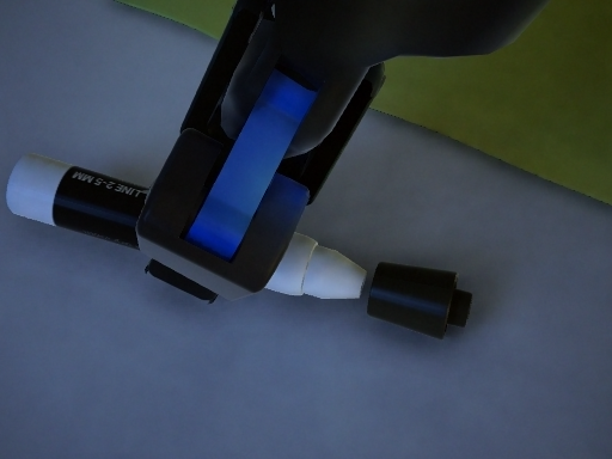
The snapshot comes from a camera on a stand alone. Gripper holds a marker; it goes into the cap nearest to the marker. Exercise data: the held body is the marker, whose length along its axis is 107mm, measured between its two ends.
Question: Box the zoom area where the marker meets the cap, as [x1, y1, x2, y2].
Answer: [220, 200, 390, 370]
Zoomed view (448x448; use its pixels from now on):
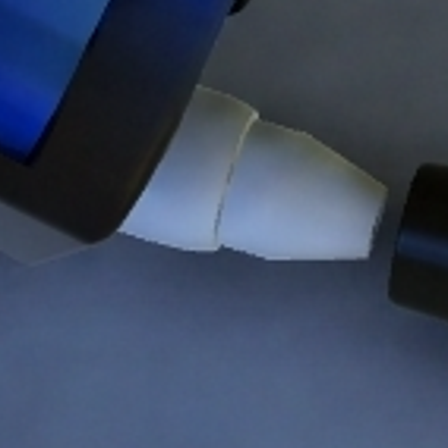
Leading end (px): [377, 223]
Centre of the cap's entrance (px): [406, 232]
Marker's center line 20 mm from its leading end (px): [202, 171]
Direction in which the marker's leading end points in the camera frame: [0.95, 0.28, -0.14]
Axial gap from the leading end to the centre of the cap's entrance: 3 mm
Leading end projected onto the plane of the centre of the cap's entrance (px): [404, 229]
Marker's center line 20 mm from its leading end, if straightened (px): [201, 182]
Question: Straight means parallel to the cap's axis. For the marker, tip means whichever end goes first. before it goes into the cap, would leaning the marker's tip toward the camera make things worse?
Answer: no
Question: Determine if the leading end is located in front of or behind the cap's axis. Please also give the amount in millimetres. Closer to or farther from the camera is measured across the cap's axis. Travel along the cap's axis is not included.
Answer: Unclear from this view: probably between 12 mm in front and 1 mm behind. I'd look again from closer, or from another side.
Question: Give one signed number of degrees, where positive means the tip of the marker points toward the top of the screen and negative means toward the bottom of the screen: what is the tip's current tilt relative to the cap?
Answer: -3
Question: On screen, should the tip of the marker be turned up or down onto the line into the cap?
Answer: up
